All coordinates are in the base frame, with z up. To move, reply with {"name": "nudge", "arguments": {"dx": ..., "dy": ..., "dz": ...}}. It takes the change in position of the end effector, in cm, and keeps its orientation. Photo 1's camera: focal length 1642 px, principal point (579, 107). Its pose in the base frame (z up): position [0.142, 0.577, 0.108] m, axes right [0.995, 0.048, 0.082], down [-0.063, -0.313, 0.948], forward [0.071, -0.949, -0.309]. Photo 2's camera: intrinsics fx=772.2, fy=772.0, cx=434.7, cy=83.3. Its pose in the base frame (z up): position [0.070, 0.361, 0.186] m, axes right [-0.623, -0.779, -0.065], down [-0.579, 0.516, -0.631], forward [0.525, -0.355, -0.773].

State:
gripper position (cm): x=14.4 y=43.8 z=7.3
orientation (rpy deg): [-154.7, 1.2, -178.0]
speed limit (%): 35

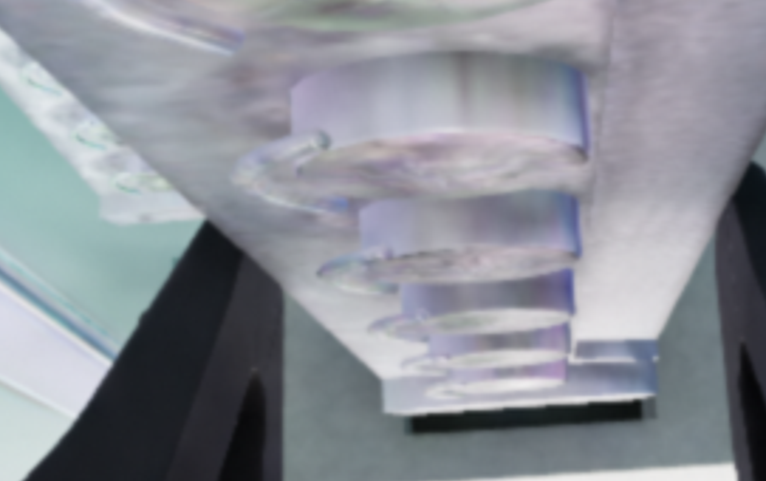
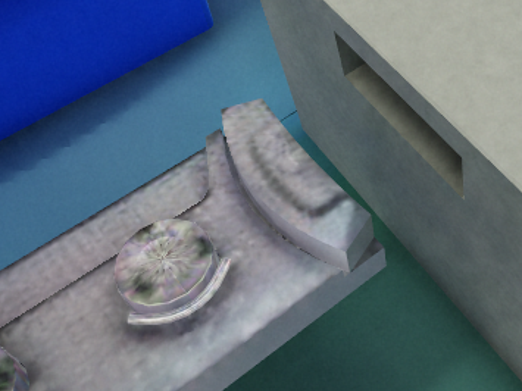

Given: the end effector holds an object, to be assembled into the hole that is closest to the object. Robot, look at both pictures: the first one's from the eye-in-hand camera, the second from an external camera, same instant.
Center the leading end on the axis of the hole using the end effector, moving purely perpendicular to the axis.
{"name": "nudge", "arguments": {"dx": 0.2, "dy": 0.0, "dz": 0.0}}
